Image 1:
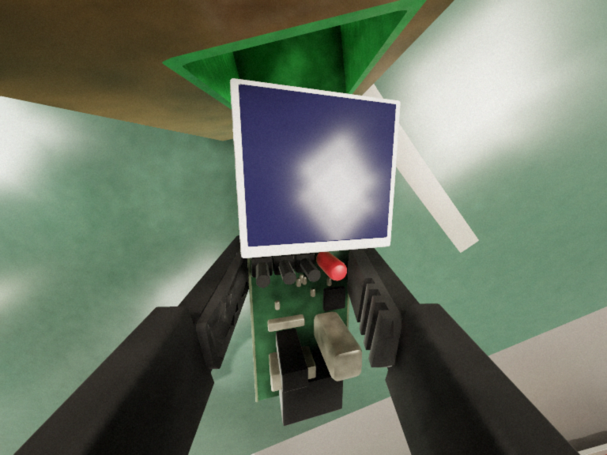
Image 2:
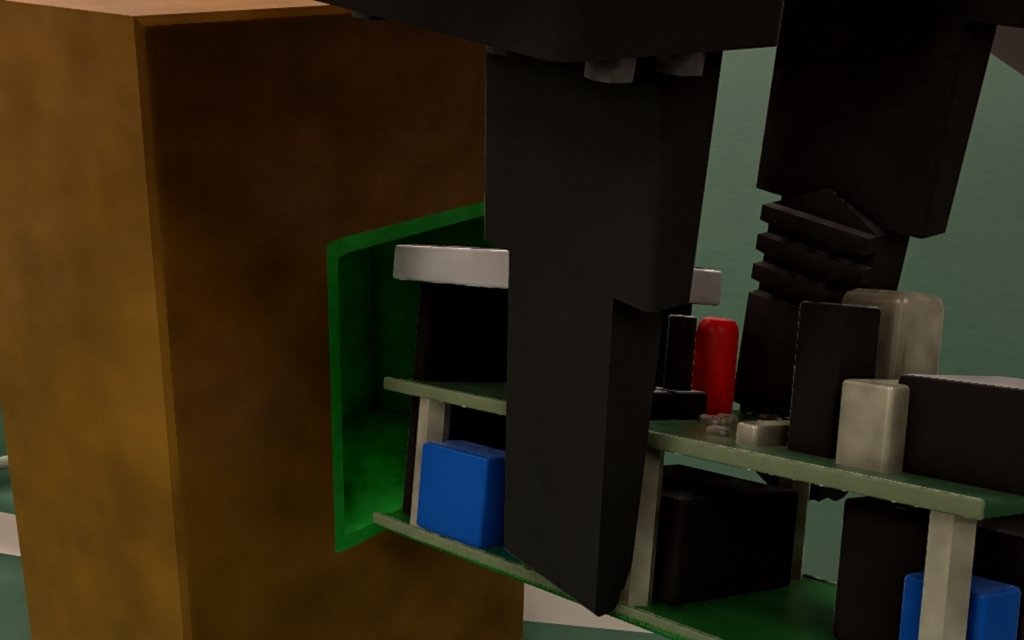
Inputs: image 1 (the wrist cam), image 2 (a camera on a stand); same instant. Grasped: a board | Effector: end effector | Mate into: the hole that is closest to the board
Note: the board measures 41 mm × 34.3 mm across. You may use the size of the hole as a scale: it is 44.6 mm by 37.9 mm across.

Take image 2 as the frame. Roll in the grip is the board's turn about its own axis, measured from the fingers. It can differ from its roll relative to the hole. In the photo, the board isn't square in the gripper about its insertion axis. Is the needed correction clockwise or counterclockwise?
Counterclockwise
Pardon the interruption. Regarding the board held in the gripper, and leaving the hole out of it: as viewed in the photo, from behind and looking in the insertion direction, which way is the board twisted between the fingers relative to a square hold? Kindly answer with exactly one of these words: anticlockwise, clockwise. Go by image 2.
clockwise
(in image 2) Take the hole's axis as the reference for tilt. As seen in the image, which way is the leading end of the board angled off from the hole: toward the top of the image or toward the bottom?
bottom
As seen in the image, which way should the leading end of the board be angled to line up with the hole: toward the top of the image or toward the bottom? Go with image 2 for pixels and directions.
top
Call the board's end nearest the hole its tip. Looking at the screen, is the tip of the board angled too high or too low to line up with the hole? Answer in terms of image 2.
Too low
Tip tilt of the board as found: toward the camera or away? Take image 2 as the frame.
As found, the tip is tilted 14.6° away from the camera.
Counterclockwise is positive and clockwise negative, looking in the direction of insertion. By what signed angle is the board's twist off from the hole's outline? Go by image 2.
-14.9°
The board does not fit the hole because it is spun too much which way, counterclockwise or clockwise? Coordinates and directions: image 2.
clockwise
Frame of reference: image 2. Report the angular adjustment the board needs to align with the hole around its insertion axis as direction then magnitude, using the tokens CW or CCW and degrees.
CCW 14.9
